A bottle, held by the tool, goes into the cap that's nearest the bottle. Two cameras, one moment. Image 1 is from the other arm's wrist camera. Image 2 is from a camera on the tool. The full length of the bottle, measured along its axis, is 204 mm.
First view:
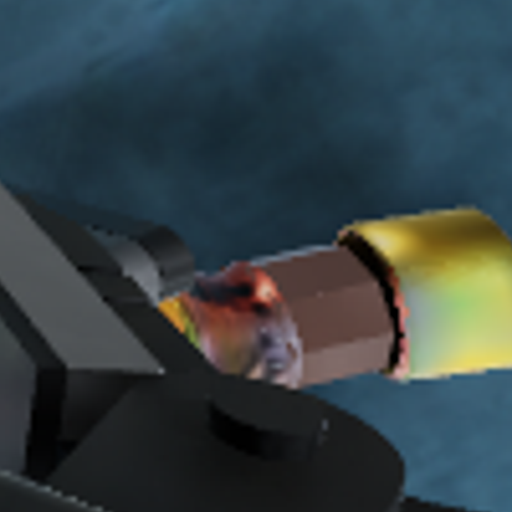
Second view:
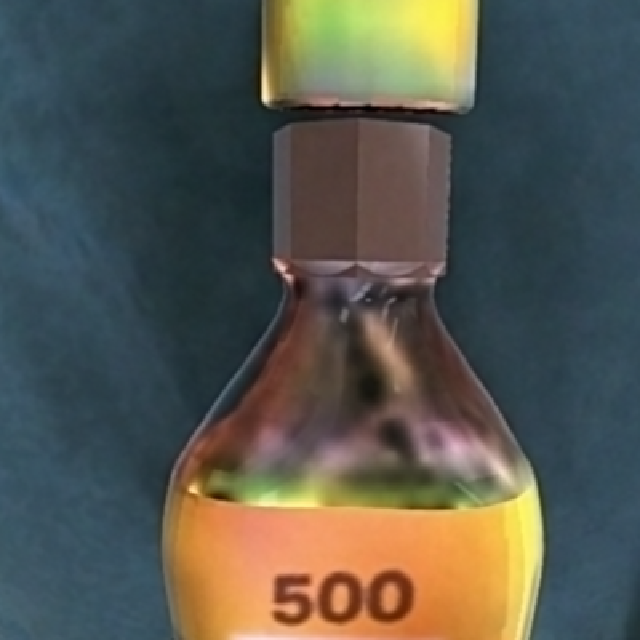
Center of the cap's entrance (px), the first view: (367, 302)
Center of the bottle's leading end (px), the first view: (351, 305)
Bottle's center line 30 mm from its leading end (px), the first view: (219, 335)
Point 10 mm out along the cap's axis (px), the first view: (319, 309)
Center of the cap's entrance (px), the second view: (367, 108)
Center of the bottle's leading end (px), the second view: (361, 132)
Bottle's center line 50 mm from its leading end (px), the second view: (355, 428)
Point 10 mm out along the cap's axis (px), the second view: (366, 167)
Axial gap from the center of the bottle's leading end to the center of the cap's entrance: 4.0 mm
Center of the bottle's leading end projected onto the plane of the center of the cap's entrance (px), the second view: (362, 107)
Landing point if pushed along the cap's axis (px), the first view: (371, 302)

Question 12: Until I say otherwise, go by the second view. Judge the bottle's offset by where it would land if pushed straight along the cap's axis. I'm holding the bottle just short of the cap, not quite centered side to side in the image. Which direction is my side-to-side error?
Leftward.

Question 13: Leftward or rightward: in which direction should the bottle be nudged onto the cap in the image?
Rightward

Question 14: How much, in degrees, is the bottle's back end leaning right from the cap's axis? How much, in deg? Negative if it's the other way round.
0.3

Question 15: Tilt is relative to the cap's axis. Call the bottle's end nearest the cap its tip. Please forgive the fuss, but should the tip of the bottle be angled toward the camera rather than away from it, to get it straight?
Yes

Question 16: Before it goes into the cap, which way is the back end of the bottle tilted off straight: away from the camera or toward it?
The back end is tilted 8.4° toward the camera.

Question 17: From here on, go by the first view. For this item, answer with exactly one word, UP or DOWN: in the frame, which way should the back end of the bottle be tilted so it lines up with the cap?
UP

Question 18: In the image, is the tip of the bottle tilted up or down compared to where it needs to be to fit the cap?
up
